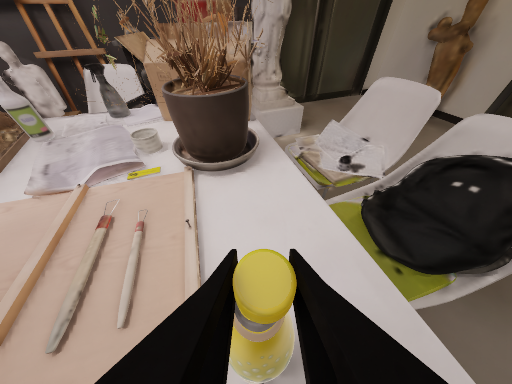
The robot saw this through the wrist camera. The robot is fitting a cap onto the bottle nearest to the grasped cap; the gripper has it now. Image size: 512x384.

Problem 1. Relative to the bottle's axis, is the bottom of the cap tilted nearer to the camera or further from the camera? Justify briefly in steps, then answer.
Bottom at (264,288)
10 mm back along its center line: (264,282)
If it were straight, that would be at (264,281)
The difference has a component of 1.5 px nearer to the camera
At about 2.11 px/mm, that's 1.5 / 2.11 = 0.7 mm
Its tail end leans asin(0.7 / 10) = 4° that way, so its bottom points further from the camera
Final answer: Further
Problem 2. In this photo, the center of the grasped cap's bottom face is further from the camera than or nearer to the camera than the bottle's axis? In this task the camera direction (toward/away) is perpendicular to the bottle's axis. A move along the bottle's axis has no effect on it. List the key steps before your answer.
Bottom at (264,288), bottle at (257,297)
Gap along the axis ≈ 3.2 mm
Pushed straight on, it lands at (263,290)
Its miss has a component of 7.1 px further from the camera
Scale that way ≈ 2.03 px/mm
Offset = 7.1 / 2.03 = 3.5 mm
Final answer: Further
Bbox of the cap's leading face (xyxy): [234, 259, 293, 324]
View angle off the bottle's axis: 17°
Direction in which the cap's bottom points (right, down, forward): [0.02, 0.67, 0.74]
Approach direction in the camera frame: [0.01, 0.73, 0.69]
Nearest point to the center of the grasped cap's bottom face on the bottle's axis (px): (257,295)
